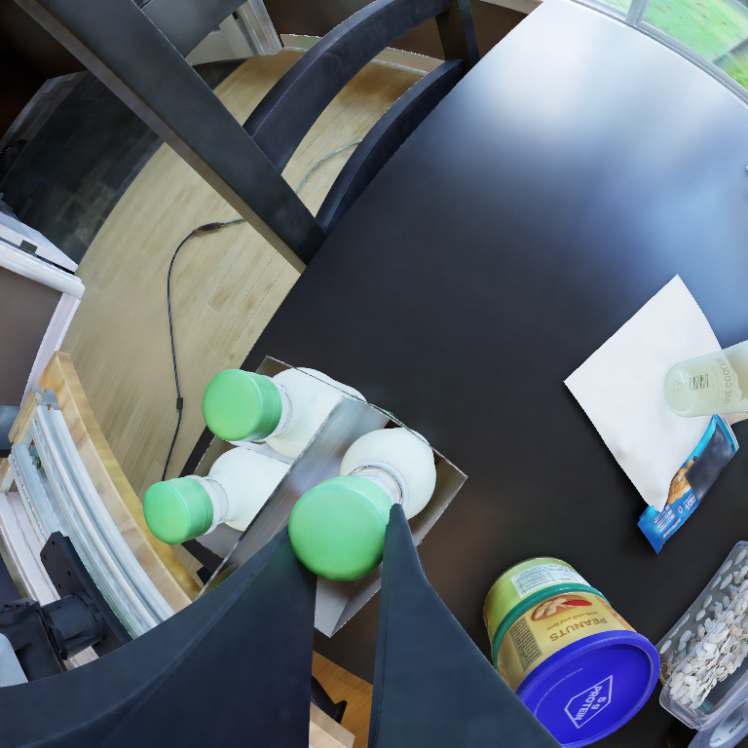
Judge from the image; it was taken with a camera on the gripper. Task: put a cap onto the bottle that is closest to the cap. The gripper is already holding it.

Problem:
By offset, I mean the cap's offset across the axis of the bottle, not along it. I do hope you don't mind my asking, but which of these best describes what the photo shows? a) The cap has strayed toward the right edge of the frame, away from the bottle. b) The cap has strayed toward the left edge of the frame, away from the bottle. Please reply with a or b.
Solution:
b
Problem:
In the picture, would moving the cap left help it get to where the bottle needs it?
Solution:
No
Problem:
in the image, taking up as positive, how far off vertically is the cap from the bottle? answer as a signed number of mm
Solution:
-1 mm
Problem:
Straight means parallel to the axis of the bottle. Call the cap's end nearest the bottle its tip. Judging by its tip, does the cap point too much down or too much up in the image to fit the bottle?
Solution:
down
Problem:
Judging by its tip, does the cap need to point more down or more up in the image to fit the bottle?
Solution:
up
